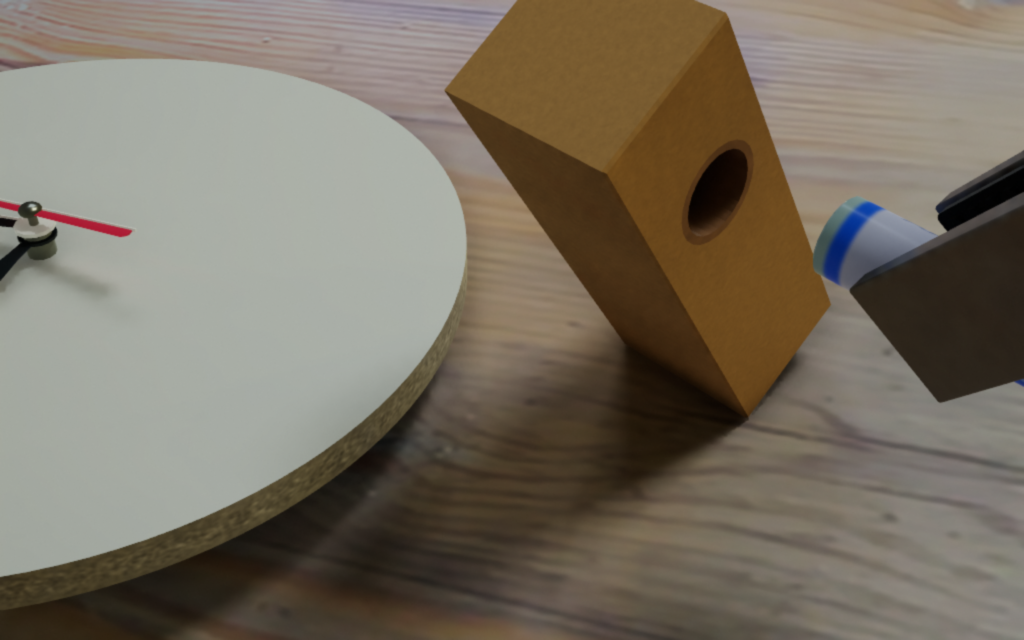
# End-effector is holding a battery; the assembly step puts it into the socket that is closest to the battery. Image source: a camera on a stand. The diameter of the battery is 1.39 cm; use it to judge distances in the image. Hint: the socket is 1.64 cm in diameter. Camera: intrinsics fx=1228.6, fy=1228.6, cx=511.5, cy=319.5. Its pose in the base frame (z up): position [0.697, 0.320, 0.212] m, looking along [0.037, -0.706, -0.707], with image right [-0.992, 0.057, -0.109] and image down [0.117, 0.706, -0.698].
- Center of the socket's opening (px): (718, 193)
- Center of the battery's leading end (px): (836, 234)
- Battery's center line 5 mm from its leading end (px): (862, 248)
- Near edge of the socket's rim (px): (697, 183)
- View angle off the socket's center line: 62 deg
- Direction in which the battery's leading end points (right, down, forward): [-0.71, -0.48, 0.51]

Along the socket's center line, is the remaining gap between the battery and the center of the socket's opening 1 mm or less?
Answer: No
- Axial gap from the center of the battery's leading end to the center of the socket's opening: 2.4 cm
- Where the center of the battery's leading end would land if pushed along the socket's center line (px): (718, 177)
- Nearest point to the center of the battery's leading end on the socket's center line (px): (834, 250)

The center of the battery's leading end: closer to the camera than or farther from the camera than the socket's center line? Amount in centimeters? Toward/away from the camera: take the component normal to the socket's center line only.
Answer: Closer, 0.2 cm

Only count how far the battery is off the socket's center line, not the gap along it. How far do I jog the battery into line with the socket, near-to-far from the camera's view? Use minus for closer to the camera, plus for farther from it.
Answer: +2 mm

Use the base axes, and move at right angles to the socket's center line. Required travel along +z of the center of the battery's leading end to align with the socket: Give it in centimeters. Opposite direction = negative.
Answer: -0.4

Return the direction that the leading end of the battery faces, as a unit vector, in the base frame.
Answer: [0.67, -0.74, 0.05]

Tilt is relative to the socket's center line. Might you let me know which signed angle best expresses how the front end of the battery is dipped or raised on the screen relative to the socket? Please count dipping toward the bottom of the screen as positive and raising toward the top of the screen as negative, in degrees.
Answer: -2°

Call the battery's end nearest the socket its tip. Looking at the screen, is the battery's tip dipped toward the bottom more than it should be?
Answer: No

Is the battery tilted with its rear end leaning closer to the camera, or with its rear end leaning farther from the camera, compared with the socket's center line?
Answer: Farther

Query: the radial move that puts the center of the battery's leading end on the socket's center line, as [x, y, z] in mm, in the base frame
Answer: [0.1, 0.1, -3.5]
